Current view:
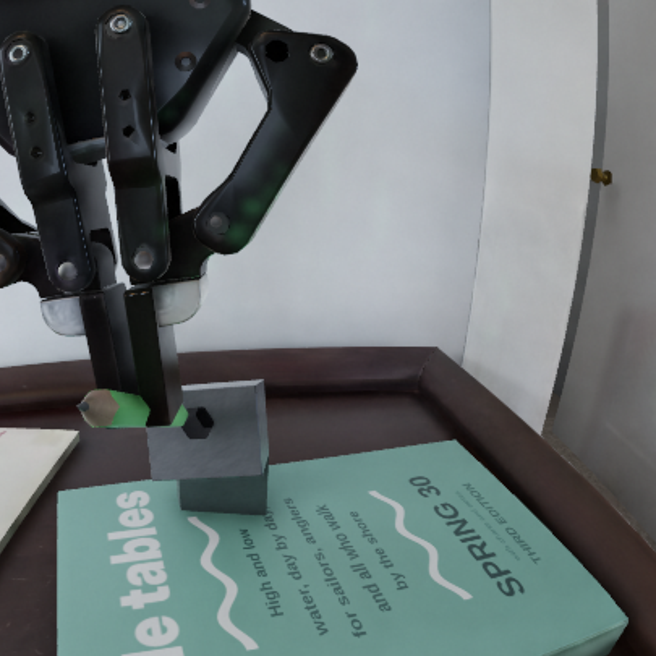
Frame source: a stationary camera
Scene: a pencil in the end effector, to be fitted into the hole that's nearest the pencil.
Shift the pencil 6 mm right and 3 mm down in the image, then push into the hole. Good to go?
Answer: No. Swing the pencil's tail end 7° down in the image, pivoting on its leading end. Then make that move, and guide it straight in.
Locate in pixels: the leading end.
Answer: (176, 415)
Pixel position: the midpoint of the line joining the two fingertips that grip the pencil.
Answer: (145, 415)
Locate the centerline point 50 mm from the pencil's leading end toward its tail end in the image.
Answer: (135, 411)
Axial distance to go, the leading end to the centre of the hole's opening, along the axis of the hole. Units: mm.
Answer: Hard to tell when looking along the axis: about 0 to 19 mm. A look from the side would help.
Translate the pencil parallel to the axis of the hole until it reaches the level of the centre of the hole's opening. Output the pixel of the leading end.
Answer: (179, 413)
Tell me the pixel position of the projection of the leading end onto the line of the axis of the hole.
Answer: (194, 425)
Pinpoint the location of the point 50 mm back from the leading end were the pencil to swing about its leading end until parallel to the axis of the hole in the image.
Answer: (136, 435)
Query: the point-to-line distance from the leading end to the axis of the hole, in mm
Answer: 7 mm
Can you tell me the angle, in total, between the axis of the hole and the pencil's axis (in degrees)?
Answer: 7°
